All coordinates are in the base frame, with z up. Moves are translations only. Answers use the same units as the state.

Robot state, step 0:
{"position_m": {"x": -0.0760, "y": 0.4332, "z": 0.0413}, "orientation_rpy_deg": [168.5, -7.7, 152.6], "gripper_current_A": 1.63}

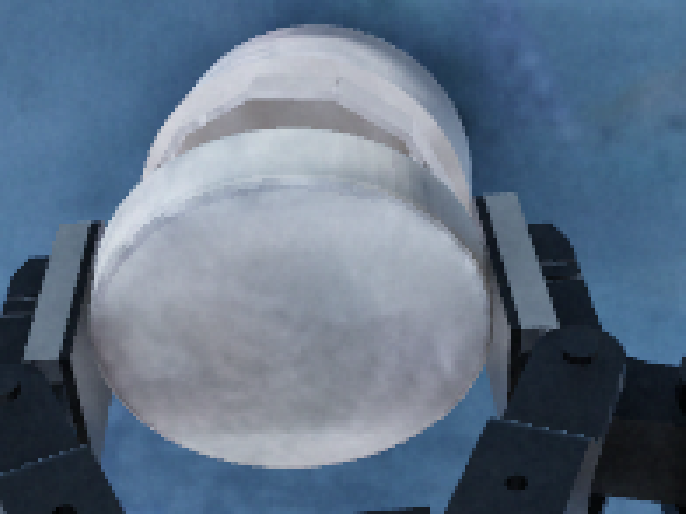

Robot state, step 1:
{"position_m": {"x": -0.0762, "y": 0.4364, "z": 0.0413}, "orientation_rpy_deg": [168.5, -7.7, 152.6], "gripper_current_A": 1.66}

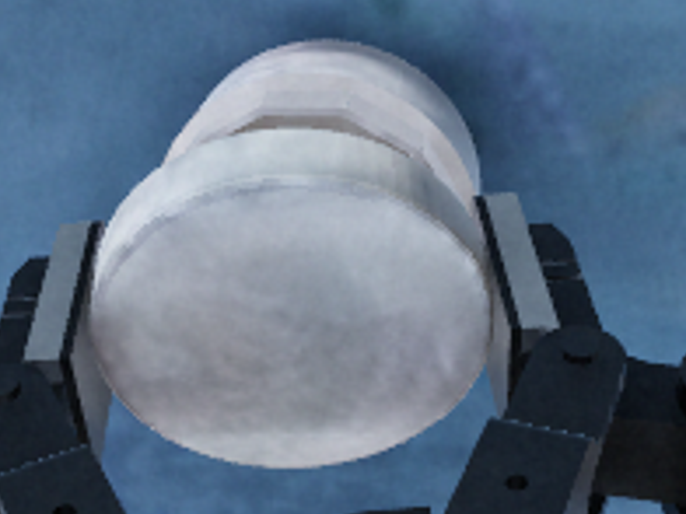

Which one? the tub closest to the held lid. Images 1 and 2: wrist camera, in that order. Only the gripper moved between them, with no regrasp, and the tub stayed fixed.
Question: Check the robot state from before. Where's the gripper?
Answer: {"x": -0.0762, "y": 0.4364, "z": 0.0413}
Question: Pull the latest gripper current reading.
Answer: 1.66 A
